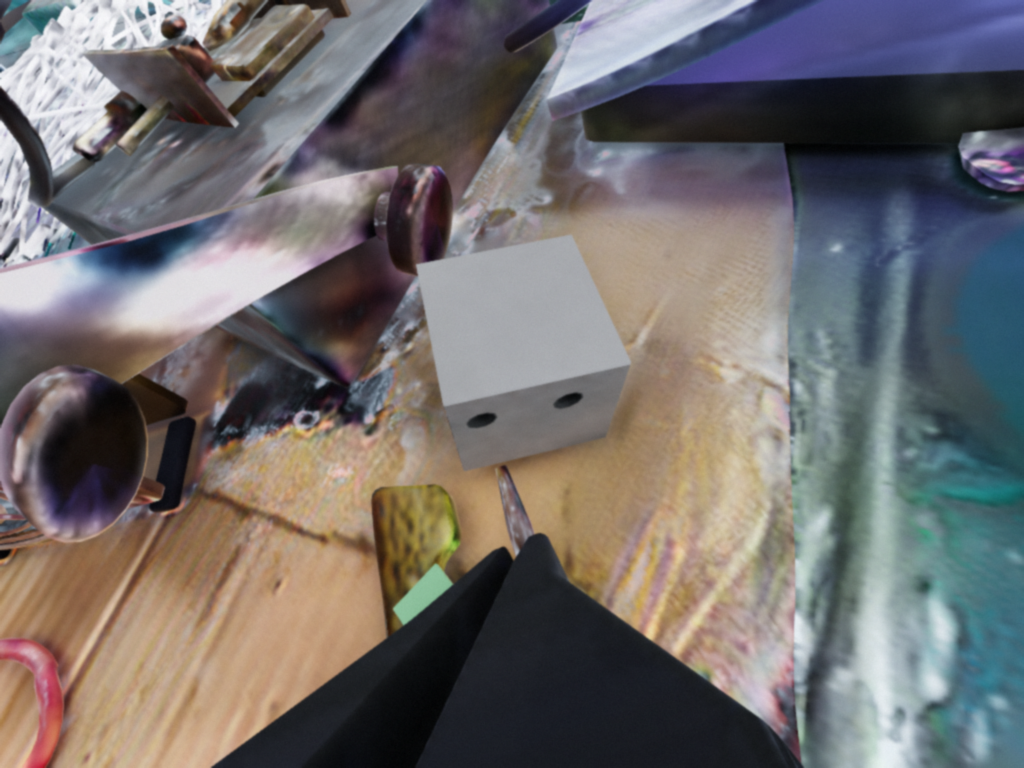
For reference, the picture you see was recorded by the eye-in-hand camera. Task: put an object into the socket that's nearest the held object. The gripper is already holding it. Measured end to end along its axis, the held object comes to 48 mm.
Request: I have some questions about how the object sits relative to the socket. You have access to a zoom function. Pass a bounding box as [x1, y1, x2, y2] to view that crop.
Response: [400, 330, 620, 550]
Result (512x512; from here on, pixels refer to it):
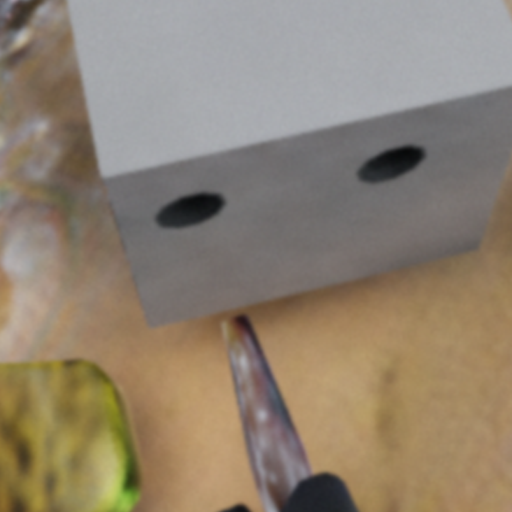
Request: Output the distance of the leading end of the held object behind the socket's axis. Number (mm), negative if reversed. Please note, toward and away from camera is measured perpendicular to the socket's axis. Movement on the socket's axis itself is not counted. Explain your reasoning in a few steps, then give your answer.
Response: Leading end at (234, 318), socket at (190, 210)
Gap along the axis ≈ 13.9 mm
Pushed straight in, it lands at (204, 198)
Its miss has a component of 8.8 px toward the viewer
Scale that way ≈ 4.4 px/mm
Offset = 8.8 / 4.4 = 2.0 mm
Answer: -2.0
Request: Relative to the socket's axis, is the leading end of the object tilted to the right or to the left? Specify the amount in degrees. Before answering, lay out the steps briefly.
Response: Leading end at (234, 318)
10 mm back along its center line: (264, 415)
If it were straight, that would be at (258, 415)
The difference has a component of 5.4 px to the right
At about 10.6 px/mm, that's 5.4 / 10.6 = 0.5 mm
Its rear end leans asin(0.5 / 10) = 3° that way, so its leading end points to the left
Answer: Left, 3 deg
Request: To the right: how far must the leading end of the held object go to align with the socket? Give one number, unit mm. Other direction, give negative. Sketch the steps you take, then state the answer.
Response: Leading end at (234, 318), socket at (190, 210)
Gap along the axis ≈ 13.9 mm
Pushed straight in, it lands at (204, 198)
Its miss has a component of 16.7 px to the right
Scale that way ≈ 9.42 px/mm
Offset = 16.7 / 9.42 = 1.8 mm
Answer: -1.8
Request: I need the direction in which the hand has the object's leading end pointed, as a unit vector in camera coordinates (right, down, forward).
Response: [-0.29, -0.83, 0.47]
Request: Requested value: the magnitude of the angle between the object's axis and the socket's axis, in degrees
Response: 4 deg
